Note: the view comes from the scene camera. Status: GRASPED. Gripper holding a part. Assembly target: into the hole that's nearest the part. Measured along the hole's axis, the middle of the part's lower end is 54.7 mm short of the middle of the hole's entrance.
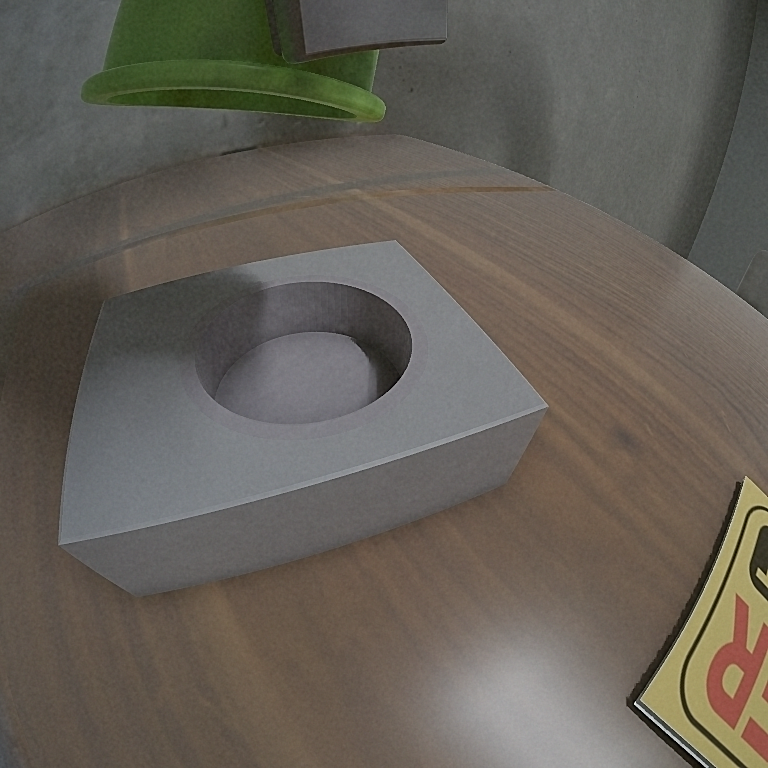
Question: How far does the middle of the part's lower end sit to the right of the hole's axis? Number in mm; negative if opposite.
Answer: -9.3
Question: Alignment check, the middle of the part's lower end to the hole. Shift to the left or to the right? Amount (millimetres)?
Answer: 9.3 mm right
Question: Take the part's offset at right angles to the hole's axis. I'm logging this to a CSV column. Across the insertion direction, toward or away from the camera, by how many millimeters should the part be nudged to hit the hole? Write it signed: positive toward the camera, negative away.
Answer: -3.2
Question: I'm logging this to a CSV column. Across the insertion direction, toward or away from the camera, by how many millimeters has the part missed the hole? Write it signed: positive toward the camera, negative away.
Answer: 3.2
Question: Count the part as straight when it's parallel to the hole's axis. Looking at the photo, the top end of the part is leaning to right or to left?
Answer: right
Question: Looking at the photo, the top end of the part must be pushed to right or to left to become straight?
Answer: left
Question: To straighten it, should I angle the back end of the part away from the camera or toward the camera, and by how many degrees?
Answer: Toward the camera, 8 degrees
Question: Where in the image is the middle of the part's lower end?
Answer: (232, 102)
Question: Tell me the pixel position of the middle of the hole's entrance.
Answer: (301, 337)
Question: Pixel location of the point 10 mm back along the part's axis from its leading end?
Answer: (243, 47)
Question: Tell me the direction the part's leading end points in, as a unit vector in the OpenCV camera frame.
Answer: [-0.22, 0.81, 0.55]
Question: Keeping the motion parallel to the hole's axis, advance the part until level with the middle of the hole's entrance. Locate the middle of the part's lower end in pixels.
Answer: (264, 352)
